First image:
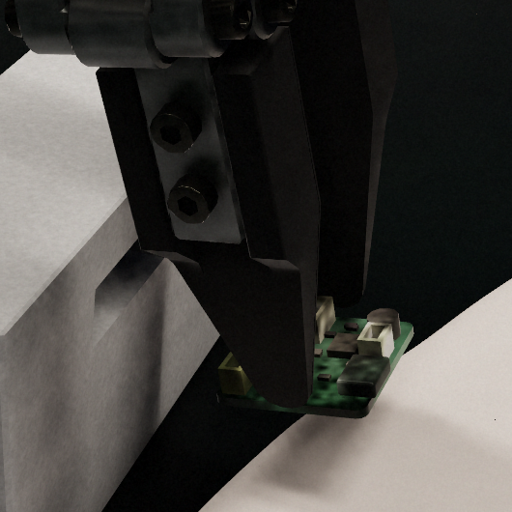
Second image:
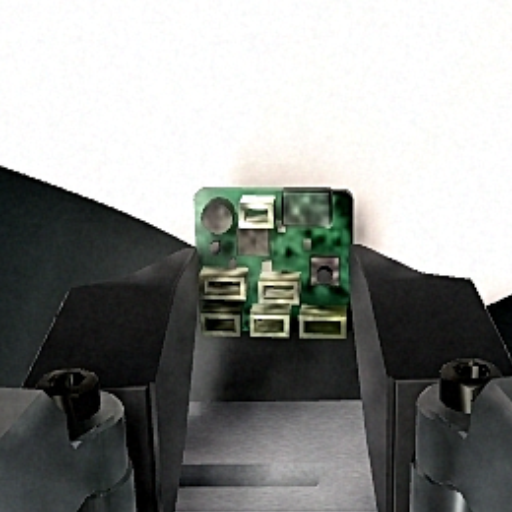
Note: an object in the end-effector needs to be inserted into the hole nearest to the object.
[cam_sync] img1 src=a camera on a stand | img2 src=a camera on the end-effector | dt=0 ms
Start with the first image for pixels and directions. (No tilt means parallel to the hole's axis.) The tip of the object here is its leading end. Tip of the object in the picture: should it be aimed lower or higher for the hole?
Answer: higher

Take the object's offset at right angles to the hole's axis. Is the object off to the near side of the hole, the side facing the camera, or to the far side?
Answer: near

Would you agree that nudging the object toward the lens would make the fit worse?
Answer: Yes

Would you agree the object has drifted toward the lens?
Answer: Yes

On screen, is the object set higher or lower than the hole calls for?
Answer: lower

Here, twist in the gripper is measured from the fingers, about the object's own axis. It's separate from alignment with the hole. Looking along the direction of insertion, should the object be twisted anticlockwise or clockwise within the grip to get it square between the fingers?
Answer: anticlockwise

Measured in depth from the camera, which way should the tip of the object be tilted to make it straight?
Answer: Toward the camera
